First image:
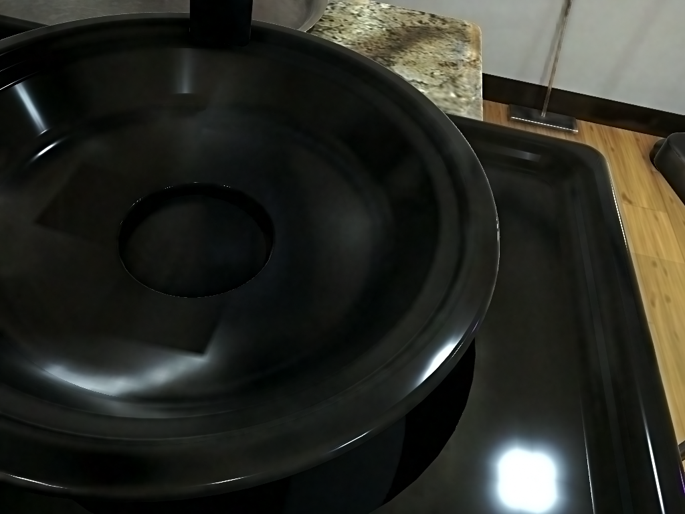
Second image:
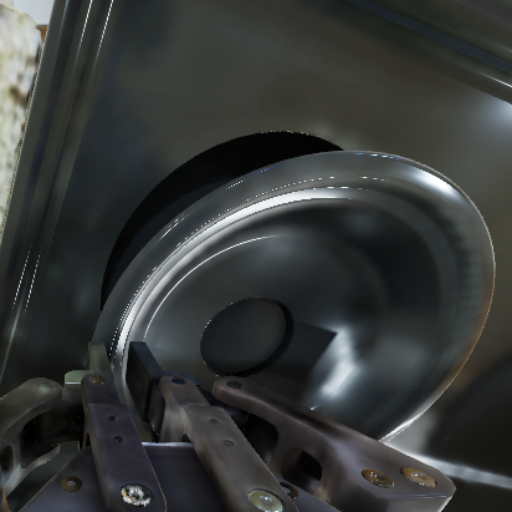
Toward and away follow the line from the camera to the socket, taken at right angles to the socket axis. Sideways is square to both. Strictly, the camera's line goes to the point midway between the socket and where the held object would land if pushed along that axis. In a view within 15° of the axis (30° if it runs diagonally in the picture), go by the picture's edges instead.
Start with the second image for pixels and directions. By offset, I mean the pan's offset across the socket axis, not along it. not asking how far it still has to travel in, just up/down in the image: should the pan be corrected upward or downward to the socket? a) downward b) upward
b

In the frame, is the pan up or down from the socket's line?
It's down from the line in the frame.

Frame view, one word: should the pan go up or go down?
up
